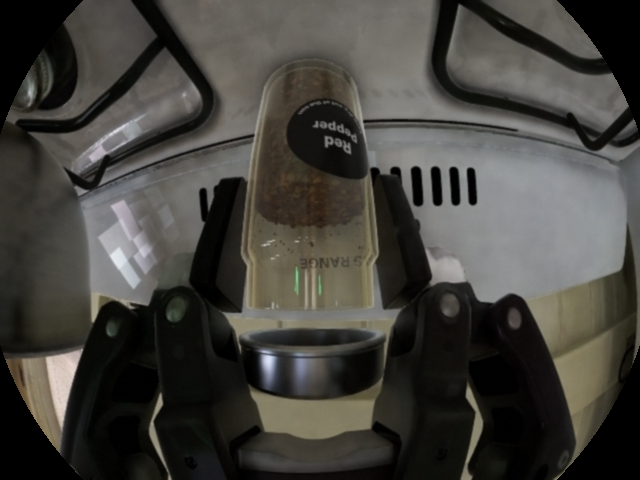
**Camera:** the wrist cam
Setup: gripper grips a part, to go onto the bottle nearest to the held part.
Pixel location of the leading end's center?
(312, 334)
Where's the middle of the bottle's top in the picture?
(310, 308)
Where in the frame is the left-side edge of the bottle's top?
(248, 307)
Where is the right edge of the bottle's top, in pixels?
(372, 306)
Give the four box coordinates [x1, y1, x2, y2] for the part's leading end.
[238, 327, 386, 347]
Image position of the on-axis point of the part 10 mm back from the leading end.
(312, 364)
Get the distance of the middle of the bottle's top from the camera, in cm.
7.3 cm
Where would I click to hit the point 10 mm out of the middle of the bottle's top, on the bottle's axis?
(310, 340)
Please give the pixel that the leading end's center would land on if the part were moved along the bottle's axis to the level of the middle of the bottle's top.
(311, 308)
